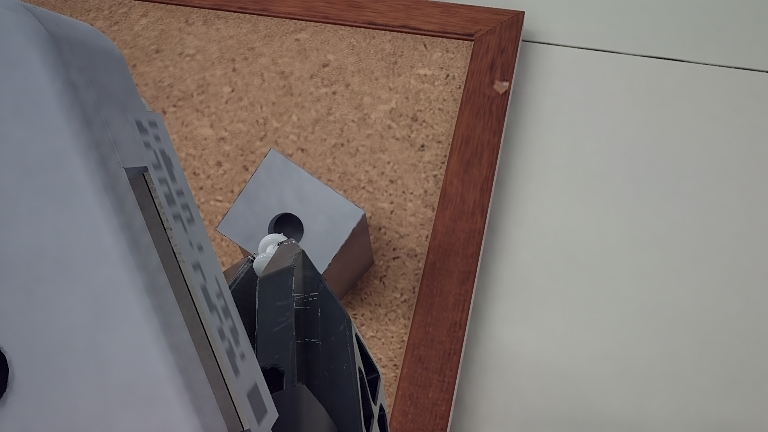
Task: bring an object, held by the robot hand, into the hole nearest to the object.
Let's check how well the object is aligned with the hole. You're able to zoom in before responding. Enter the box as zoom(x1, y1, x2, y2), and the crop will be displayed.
zoom(250, 180, 350, 280)
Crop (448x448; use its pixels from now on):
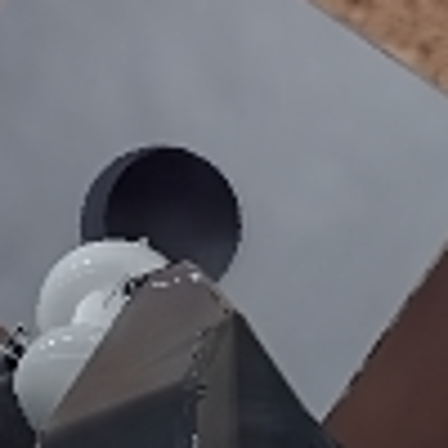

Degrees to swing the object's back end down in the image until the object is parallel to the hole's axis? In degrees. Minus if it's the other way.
-17.7

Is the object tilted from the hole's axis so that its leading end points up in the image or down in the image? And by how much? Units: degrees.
17.7° up

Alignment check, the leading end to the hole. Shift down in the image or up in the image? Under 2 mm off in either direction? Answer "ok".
ok

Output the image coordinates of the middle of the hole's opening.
[160, 225]

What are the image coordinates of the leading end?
[145, 237]

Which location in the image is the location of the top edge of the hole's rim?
[160, 144]

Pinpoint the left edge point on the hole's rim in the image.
[79, 225]

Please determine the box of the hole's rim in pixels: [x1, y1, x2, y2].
[80, 145, 241, 305]

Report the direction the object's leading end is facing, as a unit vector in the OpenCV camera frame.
[0.01, -0.31, 0.95]

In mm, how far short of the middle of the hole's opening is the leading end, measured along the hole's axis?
Hard to tell when looking along the axis: about 19 to 43 mm. A look from the side would help.

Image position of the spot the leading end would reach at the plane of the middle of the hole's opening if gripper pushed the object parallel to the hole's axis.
[187, 225]

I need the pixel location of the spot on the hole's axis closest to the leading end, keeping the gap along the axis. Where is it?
[114, 237]

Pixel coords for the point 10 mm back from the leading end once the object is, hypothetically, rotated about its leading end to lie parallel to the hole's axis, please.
[127, 243]
